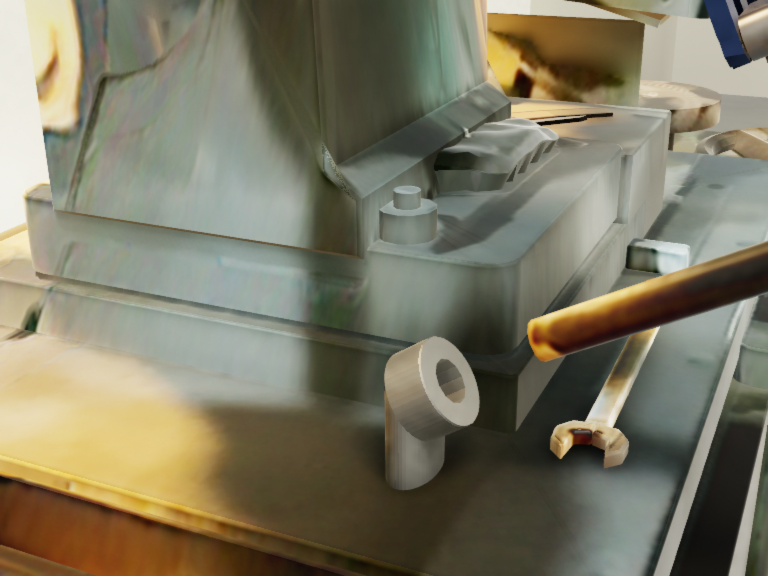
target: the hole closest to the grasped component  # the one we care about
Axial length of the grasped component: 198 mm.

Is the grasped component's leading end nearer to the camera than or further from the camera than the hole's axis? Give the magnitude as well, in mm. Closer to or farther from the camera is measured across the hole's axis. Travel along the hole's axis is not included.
0.4 mm nearer
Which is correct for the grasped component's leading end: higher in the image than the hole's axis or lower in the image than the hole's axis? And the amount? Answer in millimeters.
0.4 mm higher
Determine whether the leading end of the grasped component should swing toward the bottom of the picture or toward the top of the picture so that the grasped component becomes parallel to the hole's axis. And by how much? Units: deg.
5° down
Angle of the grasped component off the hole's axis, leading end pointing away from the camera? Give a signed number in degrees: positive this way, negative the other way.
-2
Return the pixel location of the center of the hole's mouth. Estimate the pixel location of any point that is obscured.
(450,380)
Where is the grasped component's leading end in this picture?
(538,340)
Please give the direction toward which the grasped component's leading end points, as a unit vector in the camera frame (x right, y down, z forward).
[-0.80, 0.31, 0.51]
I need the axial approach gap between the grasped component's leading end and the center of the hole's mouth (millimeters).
33.2
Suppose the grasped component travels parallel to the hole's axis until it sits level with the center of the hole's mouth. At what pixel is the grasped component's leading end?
(449,379)
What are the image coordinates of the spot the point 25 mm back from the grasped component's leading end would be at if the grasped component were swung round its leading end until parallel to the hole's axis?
(612,307)
